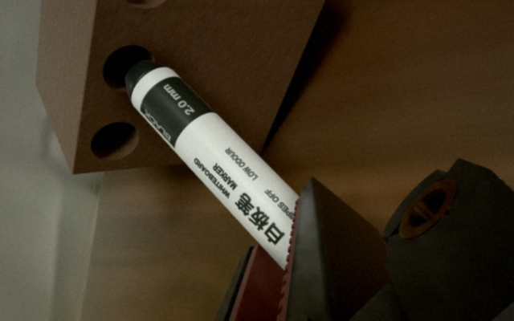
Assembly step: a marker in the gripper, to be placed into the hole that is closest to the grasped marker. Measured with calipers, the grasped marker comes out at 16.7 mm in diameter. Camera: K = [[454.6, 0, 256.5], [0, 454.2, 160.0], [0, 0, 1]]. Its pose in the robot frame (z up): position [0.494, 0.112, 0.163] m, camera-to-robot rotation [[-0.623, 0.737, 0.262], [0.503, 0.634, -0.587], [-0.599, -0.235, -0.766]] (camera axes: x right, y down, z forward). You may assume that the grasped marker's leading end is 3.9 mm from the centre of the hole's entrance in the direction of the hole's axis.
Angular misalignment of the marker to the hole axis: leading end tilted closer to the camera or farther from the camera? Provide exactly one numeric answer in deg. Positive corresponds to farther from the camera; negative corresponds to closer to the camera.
-16.1

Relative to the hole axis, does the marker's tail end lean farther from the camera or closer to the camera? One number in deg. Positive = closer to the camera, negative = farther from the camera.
-16.1

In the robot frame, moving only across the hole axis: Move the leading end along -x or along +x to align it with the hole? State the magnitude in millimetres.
+x, 1.6 mm

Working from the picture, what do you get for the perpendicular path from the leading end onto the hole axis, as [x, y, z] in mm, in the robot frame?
[1.6, 0.0, 0.9]

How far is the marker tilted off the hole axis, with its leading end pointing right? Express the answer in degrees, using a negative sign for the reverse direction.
-8.4

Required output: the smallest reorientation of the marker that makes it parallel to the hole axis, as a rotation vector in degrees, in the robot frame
[18, 0, 0]

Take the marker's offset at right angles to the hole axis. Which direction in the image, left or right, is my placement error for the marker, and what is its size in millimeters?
Right, 1.8 mm

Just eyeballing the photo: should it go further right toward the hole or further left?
It should go further left.
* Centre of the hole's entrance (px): [129, 69]
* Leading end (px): [139, 73]
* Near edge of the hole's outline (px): [116, 49]
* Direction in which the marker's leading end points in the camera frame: [-0.67, -0.67, 0.32]
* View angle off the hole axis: 36.1 deg
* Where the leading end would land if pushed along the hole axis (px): [134, 66]
